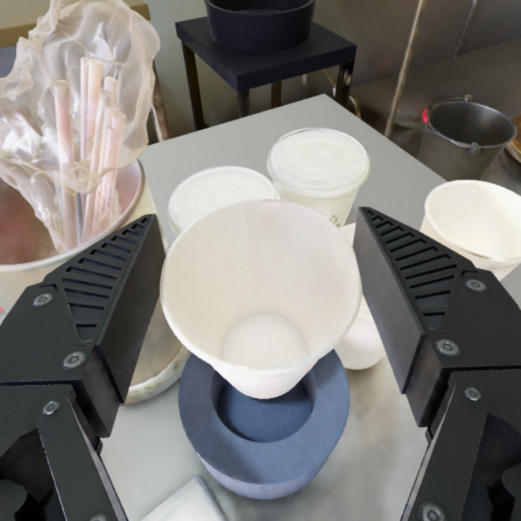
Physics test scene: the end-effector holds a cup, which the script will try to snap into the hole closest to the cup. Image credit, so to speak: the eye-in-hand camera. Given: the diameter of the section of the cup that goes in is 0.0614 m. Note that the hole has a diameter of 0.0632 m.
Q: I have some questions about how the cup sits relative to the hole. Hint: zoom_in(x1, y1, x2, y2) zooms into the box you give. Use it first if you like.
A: zoom_in(100, 180, 420, 500)
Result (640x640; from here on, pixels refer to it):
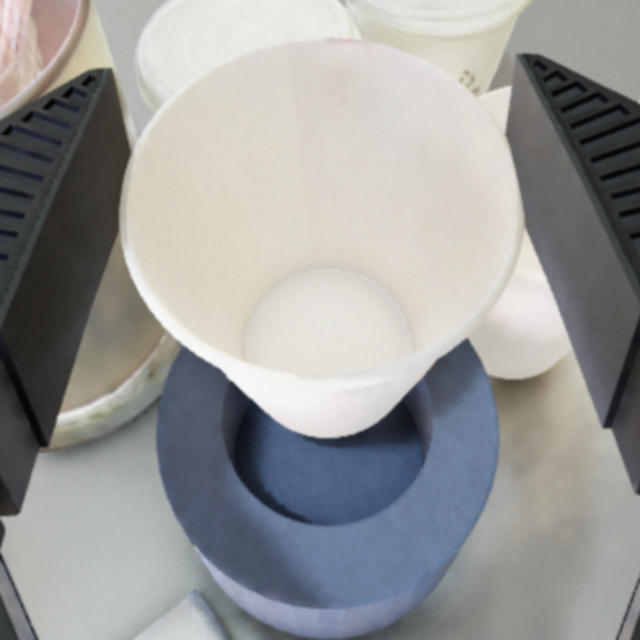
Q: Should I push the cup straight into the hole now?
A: No. Swing the cup's top 6° away from the viewer, pivoting on its leading end. Move the cup 17.3 mm toward the viewer. Then push it straight in.
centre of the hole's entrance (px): (327, 411)
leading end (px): (327, 350)
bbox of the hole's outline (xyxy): [221, 316, 432, 525]
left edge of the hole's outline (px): (222, 411)
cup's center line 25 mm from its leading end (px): (326, 321)
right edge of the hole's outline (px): (432, 410)
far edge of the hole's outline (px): (326, 315)
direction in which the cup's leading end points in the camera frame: [0.02, 0.55, 0.84]
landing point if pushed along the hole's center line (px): (327, 357)
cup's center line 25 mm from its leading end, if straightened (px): (327, 312)
